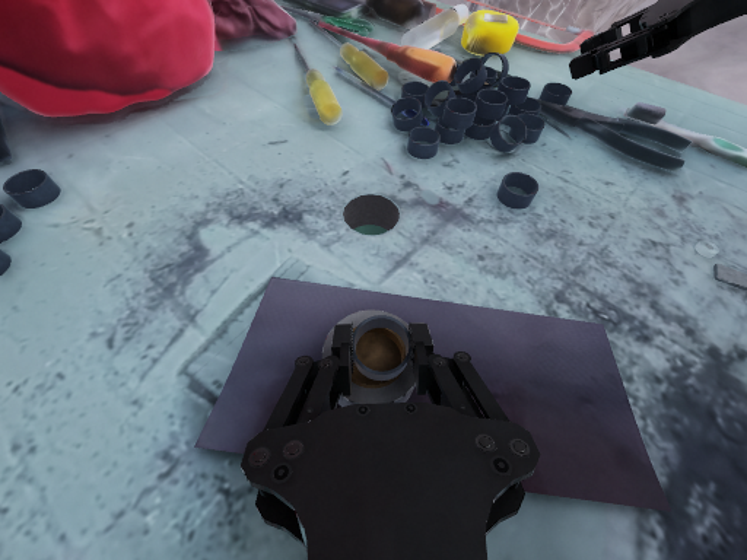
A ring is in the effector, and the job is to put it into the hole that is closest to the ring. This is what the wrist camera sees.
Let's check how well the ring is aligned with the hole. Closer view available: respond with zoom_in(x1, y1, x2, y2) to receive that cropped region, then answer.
zoom_in(310, 270, 460, 420)
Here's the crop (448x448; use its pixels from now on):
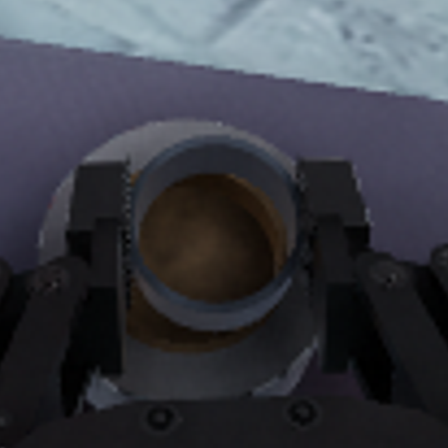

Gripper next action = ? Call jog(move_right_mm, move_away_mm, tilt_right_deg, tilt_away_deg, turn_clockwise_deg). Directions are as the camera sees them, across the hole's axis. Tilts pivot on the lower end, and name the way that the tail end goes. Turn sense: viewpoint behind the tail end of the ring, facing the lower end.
jog(-4.1, -0.2, 1, 7, 0)
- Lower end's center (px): [213, 244]
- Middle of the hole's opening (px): [188, 250]
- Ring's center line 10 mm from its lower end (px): [214, 228]
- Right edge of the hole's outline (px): [281, 261]
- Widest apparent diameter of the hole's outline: 185 px
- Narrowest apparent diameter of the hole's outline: 175 px
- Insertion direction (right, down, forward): [-0.03, 0.55, 0.83]
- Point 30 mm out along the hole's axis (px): [194, 178]
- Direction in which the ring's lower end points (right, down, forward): [-0.01, 0.46, 0.89]
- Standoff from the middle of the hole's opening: 4 mm
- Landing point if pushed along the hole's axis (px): [212, 252]
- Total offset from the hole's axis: 4 mm
